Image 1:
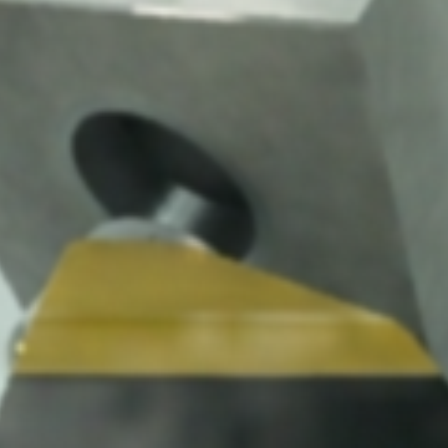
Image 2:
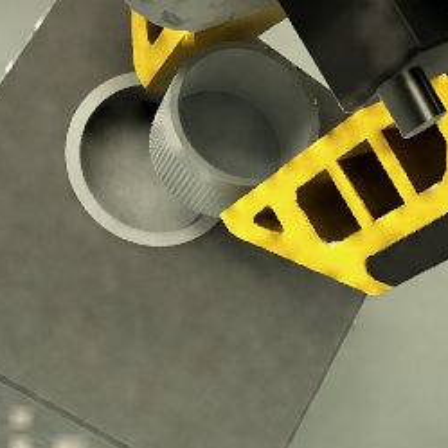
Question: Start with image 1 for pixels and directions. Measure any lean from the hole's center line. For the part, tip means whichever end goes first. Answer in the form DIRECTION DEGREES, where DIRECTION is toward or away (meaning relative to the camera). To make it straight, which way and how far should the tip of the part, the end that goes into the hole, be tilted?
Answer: toward 8
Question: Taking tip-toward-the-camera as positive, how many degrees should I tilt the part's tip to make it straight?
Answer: 8 degrees
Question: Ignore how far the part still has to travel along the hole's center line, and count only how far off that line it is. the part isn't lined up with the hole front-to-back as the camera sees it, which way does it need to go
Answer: forward, toward the camera
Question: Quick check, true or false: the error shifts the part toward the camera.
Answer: False
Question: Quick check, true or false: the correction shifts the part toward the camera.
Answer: True
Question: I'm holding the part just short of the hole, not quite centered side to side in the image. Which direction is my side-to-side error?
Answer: Rightward.
